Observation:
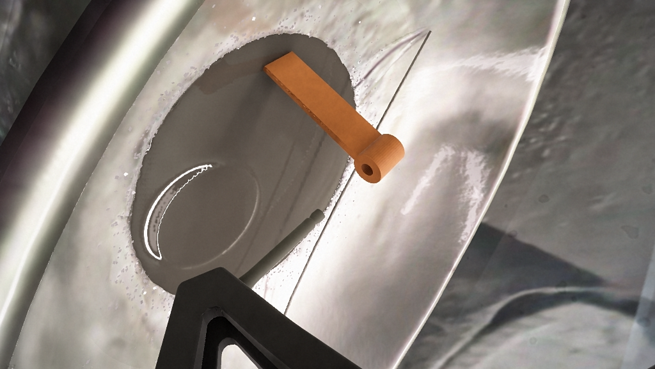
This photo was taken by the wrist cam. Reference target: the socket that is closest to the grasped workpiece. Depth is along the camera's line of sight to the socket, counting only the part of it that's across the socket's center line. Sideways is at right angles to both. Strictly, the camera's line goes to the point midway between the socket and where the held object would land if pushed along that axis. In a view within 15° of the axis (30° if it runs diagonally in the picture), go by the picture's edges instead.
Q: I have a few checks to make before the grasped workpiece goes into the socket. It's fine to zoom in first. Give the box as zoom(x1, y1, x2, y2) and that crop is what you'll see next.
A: zoom(250, 90, 420, 260)
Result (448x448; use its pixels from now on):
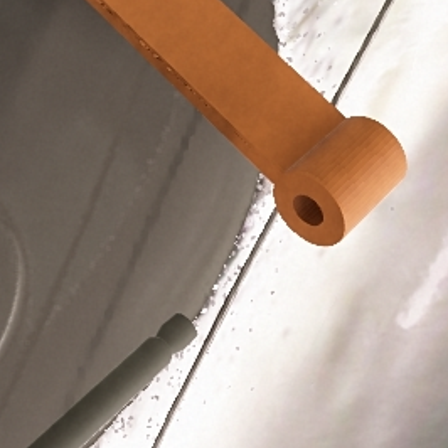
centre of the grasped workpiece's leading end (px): (185, 326)
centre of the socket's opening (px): (307, 210)
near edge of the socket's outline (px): (316, 202)
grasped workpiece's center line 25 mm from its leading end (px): (65, 437)
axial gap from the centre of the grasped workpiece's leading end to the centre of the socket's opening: 28.0 mm
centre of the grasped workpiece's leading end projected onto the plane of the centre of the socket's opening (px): (296, 222)

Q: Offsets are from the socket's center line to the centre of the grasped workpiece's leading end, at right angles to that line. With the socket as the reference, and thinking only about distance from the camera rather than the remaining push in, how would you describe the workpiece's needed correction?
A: Closer to the camera

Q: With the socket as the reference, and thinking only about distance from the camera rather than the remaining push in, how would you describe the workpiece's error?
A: Further from the camera than the target

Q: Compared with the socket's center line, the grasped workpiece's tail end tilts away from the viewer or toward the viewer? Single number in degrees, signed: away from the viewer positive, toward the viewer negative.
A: -1
